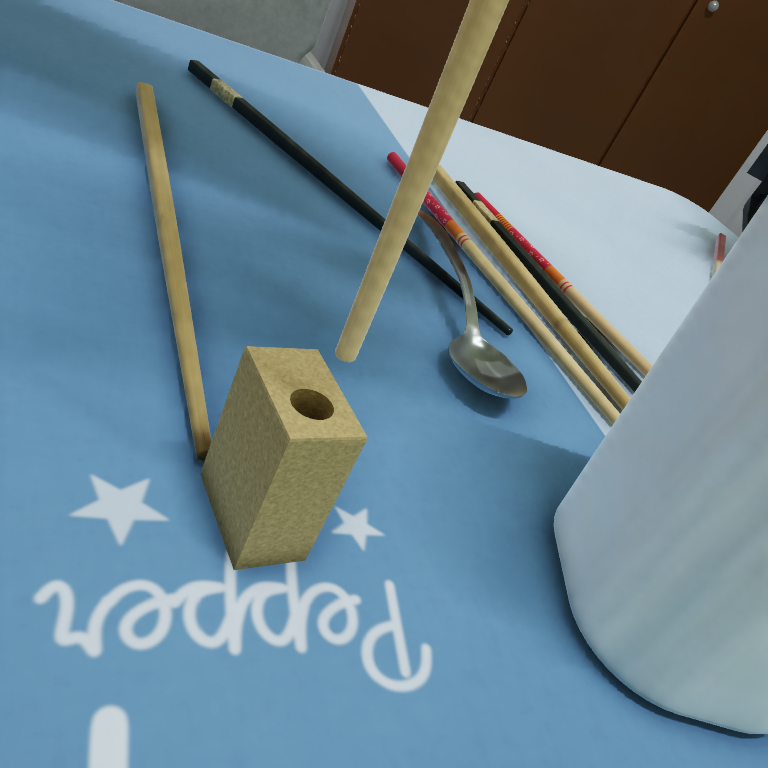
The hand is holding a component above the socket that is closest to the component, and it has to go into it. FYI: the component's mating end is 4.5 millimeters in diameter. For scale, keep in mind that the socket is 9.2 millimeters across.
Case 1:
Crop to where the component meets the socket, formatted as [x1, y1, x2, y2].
[170, 260, 420, 510]
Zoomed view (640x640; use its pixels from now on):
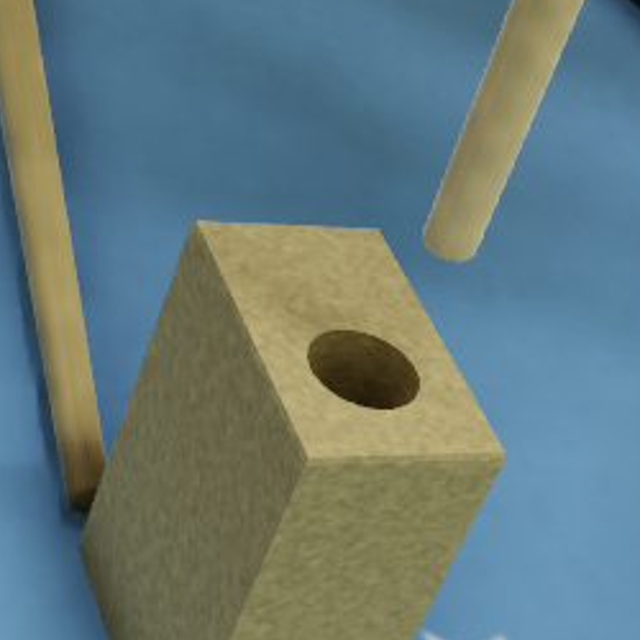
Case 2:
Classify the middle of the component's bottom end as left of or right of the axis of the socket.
right
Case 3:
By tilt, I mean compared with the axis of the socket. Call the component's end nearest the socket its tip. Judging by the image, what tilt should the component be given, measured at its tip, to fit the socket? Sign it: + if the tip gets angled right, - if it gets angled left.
-2°
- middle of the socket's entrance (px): [363, 368]
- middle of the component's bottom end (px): [447, 247]
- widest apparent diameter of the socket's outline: 119 px
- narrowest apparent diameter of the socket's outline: 70 px
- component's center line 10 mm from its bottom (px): [491, 138]
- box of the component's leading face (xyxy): [419, 229, 474, 266]
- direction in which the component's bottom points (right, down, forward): [-0.34, 0.75, 0.56]
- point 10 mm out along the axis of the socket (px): [407, 269]
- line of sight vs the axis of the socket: 54°
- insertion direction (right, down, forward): [-0.38, 0.75, 0.54]
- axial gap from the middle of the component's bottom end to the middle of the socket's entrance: 13.2 mm
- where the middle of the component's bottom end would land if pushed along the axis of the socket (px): [387, 379]
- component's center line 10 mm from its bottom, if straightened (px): [496, 138]
